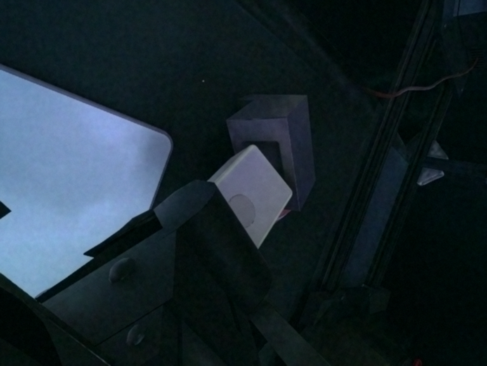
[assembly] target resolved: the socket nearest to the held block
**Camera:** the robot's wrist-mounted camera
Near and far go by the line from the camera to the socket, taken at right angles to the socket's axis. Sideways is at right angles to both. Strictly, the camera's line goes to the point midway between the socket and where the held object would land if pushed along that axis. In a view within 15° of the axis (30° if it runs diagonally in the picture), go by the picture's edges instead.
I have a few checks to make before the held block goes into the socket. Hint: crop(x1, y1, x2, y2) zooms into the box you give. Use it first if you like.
crop(200, 110, 330, 240)
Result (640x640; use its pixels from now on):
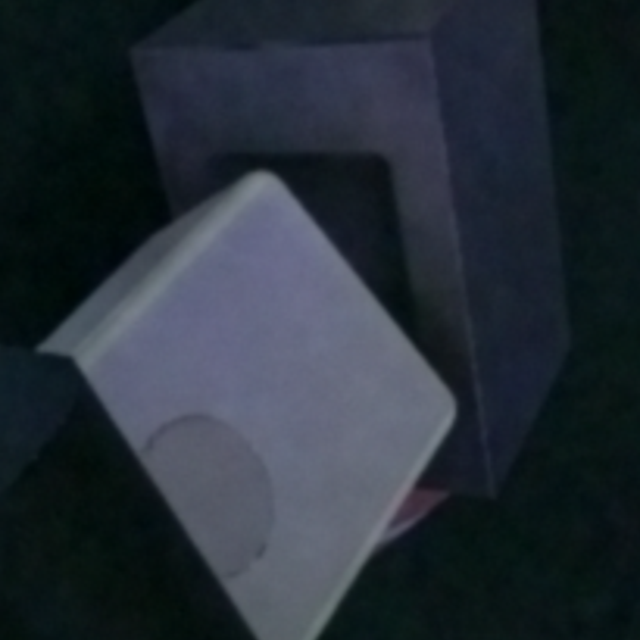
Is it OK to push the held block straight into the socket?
Not yet. Swing the held block's back end 8 degrees toward the camera, pivoting on its leading end. Twist it 29 degrees clockwise, as seen from its back end. Then slide it straight in.
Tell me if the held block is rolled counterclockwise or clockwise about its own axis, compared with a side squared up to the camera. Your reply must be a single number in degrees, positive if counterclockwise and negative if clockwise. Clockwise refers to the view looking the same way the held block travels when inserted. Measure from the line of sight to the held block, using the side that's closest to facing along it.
-17
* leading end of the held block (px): (310, 314)
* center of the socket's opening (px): (320, 296)
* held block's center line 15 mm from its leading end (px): (245, 391)
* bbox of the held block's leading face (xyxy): [164, 158, 467, 446]
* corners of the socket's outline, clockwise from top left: (201, 153), (387, 151), (434, 433), (265, 416)
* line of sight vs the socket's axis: 39 degrees
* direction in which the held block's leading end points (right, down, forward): [0.53, -0.59, 0.60]
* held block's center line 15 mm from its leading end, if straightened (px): (256, 383)
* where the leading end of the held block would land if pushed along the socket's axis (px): (324, 297)
